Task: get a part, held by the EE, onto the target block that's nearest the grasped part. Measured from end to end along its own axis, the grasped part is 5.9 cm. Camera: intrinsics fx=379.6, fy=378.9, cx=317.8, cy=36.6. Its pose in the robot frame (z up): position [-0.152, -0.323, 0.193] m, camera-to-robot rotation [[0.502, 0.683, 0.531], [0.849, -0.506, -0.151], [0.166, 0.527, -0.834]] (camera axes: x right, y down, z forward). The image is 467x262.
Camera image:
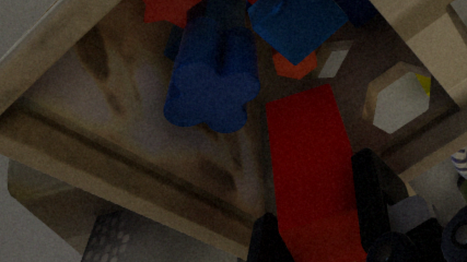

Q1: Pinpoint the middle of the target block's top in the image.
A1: x=295, y=61
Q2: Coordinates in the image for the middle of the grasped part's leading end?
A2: x=305, y=115
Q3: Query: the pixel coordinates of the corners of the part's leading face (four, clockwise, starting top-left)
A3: x=264, y=101, x=329, y=81, x=343, y=128, x=283, y=146
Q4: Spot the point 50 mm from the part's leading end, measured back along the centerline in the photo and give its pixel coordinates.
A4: x=327, y=218
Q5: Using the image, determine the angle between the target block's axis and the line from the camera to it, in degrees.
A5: 36 degrees
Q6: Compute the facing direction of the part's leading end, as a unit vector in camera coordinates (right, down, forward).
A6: [-0.18, -0.52, 0.84]
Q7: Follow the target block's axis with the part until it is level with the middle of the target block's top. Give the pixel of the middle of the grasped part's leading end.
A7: x=292, y=50
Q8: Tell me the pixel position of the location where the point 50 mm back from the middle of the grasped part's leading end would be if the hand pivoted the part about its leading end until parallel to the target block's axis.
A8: x=326, y=220
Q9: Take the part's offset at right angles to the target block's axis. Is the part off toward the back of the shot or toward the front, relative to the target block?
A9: Toward the front
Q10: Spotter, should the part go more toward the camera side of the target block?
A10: No
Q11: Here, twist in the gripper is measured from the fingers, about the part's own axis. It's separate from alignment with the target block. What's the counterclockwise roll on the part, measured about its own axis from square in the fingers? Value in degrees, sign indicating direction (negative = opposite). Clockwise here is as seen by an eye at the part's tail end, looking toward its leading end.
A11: -25
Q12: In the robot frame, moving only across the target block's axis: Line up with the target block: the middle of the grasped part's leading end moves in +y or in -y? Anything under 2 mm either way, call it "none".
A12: -y
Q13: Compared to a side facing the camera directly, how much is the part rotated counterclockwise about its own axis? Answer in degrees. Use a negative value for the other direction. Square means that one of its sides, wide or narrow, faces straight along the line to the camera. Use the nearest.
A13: +6
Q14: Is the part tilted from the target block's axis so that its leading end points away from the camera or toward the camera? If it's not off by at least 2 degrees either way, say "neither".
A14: neither
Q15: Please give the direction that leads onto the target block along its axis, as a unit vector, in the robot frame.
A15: [0.00, 0.00, -1.00]
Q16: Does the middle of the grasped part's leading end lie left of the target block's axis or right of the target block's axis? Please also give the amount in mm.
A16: Left, 0.4 mm
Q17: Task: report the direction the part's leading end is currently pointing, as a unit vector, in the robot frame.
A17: [0.00, -0.01, -1.00]
